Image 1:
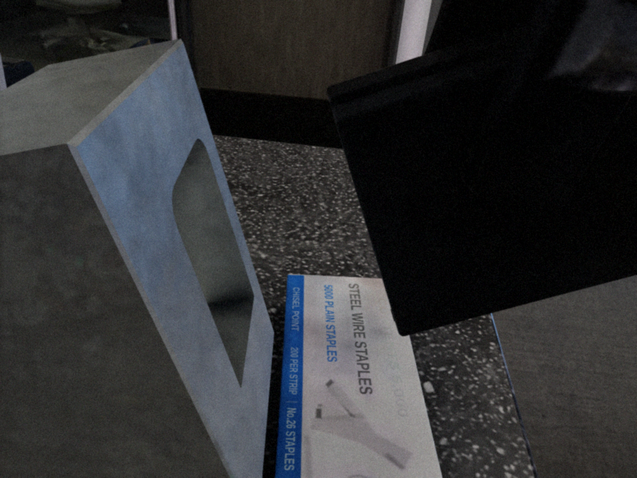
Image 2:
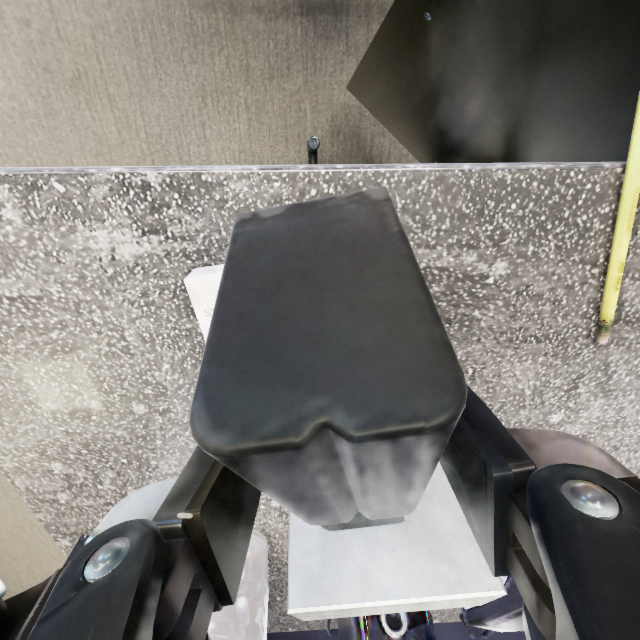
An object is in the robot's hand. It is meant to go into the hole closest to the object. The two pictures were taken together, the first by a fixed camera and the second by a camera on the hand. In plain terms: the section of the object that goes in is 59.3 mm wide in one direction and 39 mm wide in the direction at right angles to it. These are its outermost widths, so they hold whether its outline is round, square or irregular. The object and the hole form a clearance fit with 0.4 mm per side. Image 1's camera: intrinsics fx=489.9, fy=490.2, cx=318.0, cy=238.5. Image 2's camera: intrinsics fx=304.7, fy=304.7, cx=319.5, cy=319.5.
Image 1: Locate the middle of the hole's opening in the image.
(220, 259)
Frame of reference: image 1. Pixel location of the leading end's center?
(359, 209)
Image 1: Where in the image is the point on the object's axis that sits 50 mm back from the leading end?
(550, 151)
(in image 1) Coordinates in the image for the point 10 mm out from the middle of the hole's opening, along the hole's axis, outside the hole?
(256, 253)
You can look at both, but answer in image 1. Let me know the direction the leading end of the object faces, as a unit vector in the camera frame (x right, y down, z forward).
[-0.95, 0.28, 0.11]
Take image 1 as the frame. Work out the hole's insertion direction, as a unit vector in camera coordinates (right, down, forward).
[-0.98, 0.16, 0.08]
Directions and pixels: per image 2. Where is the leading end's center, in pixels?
(348, 424)
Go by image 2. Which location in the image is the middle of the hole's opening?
(354, 452)
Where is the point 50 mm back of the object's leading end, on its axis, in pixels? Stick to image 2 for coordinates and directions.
(330, 345)
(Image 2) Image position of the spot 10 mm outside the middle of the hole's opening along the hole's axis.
(353, 442)
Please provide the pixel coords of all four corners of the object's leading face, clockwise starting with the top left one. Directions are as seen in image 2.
(295, 362), (386, 350), (426, 516), (296, 528)
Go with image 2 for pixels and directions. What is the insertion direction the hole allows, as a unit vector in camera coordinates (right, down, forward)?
[0.12, 0.73, 0.67]
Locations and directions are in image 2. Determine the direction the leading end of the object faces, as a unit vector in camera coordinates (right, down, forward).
[0.15, 0.63, 0.76]
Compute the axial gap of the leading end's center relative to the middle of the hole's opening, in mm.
39.8 mm
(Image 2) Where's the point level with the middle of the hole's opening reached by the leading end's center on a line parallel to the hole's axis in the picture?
(353, 469)
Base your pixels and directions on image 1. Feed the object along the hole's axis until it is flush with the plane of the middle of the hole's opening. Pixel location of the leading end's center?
(213, 233)
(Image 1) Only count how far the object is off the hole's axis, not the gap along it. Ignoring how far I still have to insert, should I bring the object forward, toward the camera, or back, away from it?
I should bring it back.
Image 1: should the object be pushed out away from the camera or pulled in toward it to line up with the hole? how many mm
pushed out away from the camera, 2.5 mm
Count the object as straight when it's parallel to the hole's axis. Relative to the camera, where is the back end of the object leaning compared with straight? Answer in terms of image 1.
Toward the camera
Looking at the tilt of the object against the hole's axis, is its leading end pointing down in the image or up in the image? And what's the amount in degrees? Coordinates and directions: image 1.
Down, 7.5°
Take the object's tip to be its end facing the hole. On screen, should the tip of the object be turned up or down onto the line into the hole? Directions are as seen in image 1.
up
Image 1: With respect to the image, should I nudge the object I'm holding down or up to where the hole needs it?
down
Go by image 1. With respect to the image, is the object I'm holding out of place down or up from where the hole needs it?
up
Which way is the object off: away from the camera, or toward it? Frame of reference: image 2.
toward
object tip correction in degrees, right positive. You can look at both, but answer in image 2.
-2.3
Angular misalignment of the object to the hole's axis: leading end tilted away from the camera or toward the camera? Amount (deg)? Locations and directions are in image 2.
Away, 7.3°
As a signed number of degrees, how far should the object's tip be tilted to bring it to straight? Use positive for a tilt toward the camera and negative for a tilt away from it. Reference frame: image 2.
+7.3°
